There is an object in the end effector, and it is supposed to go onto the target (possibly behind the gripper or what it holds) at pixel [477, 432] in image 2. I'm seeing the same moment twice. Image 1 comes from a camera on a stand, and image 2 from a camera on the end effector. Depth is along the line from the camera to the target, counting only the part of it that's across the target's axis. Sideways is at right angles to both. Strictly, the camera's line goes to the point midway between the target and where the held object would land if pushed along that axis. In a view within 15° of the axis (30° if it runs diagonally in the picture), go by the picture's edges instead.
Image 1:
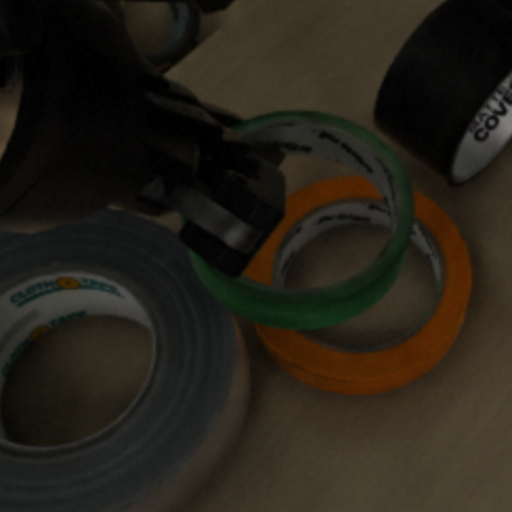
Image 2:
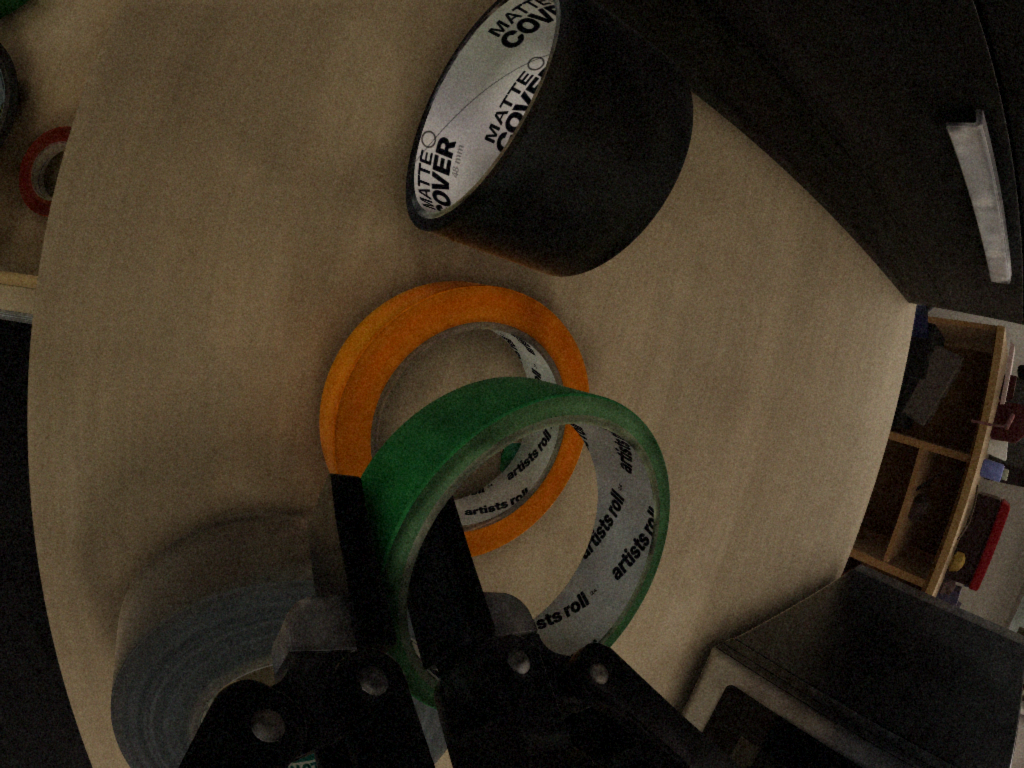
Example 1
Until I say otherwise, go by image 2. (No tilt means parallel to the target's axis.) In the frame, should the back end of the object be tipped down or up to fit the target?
down
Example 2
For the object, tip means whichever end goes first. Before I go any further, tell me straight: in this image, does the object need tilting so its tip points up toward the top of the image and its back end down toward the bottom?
Yes
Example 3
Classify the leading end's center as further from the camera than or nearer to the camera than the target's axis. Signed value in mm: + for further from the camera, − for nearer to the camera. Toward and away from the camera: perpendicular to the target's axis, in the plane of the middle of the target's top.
-6
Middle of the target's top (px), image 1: (359, 271)
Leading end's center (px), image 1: (301, 231)
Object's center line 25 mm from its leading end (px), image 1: (300, 202)
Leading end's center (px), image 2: (495, 535)
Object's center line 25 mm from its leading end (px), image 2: (549, 574)
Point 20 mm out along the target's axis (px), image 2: (505, 449)
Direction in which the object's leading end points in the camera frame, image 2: [-0.56, -0.17, 0.81]
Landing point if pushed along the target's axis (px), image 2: (427, 474)
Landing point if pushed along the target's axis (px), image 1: (308, 277)
